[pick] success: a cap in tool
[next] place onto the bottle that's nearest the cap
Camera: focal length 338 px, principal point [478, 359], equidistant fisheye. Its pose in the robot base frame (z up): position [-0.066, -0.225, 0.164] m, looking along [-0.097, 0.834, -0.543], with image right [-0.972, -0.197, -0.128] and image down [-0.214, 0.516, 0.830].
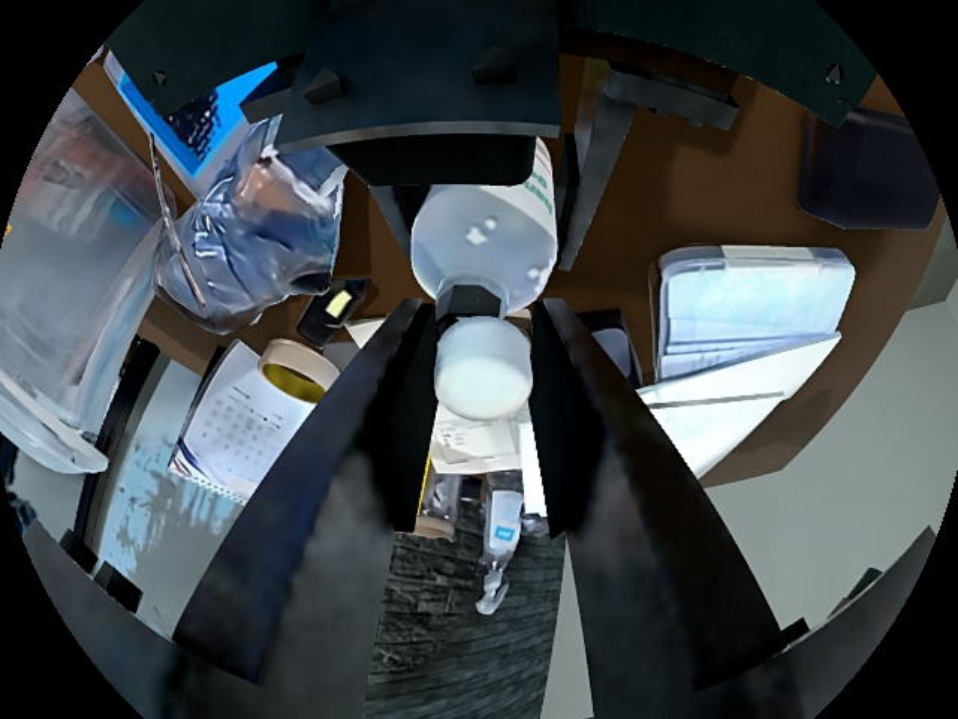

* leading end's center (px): [483, 354]
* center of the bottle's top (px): [465, 335]
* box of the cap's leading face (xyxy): [437, 316, 528, 386]
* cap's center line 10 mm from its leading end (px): [482, 383]
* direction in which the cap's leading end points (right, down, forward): [0.02, -0.65, 0.76]
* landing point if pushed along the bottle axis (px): [485, 341]
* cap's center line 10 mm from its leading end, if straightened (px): [477, 391]
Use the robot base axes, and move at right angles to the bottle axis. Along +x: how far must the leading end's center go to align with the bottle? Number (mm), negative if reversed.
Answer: +5
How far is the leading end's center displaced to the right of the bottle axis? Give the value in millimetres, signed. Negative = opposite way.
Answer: +5
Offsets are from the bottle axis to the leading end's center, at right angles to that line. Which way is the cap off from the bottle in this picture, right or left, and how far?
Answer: Right, 5 mm
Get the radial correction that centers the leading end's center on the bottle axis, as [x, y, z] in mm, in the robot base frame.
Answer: [5.0, -0.5, 0.0]
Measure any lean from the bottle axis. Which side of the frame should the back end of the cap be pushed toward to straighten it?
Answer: Left
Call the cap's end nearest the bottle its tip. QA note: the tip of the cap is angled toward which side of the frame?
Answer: Left
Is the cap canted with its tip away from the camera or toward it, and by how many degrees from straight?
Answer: Tip away from the camera, 17°
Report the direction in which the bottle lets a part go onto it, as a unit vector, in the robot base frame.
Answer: [0.00, 0.00, -1.00]
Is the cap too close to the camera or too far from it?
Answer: Too far
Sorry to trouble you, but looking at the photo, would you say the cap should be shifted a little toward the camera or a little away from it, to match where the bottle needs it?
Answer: toward
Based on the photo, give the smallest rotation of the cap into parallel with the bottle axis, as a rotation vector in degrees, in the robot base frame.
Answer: [-17, 3, 0]
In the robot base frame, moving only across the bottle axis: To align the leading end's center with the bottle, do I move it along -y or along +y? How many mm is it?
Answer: 0 mm
